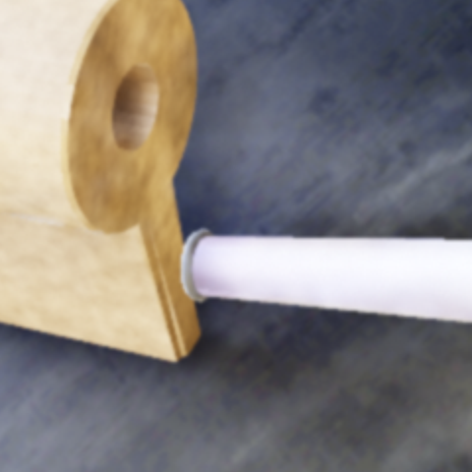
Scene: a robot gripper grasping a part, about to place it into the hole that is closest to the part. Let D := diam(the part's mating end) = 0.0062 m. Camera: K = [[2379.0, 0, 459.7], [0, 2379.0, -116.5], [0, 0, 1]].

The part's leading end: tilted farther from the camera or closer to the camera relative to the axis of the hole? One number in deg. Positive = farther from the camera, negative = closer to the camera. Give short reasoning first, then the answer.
If it were straight, the part would be seen about 64° from end-on
It's seen about 62° from end-on
Its tail end leans 64 - 62 = 2° closer to the camera, so its leading end points farther from the camera
Answer: 2
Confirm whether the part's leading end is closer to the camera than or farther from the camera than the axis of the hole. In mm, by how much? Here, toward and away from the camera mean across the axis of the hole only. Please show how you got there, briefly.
Leading end at (196,264), hole at (135,107)
Gap along the axis ≈ 10.0 mm
Pushed straight in, it lands at (96,243)
Its miss has a component of 9.0 px closer to the camera
Scale that way ≈ 5.46 px/mm
Offset = 9.0 / 5.46 = 1.6 mm
Answer: 1.6 mm closer
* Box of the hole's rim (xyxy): [112, 63, 158, 152]
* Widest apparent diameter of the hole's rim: 91 px
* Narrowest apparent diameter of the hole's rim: 44 px
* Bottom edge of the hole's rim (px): (125,153)
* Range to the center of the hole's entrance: 21.5 cm
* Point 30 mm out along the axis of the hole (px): (444,164)
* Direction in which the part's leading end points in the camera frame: [-0.93, 0.01, 0.37]
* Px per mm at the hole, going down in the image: 11.3
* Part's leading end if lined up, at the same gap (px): (234,126)
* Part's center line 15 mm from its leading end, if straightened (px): (353,298)
